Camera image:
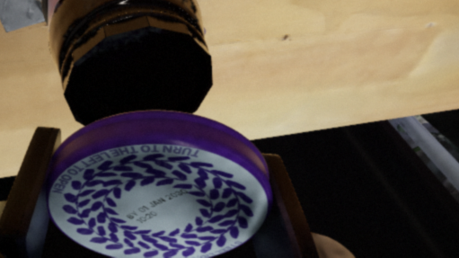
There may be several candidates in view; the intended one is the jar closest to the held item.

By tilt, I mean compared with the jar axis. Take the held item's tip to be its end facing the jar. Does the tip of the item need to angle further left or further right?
Further left
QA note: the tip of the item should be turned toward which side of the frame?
Left
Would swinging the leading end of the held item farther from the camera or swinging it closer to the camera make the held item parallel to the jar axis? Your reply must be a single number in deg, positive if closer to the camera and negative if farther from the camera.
+5
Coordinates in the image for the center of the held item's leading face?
[158, 185]
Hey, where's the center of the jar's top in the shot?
[141, 89]
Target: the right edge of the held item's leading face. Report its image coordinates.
[268, 177]
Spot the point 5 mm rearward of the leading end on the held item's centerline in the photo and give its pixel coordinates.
[157, 200]
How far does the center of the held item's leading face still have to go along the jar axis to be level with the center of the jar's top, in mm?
42.1 mm
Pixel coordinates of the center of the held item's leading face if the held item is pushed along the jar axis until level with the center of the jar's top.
[134, 90]
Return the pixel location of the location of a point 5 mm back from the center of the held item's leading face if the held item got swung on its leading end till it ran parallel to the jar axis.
[161, 200]
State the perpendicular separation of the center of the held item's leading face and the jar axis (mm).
2.8 mm
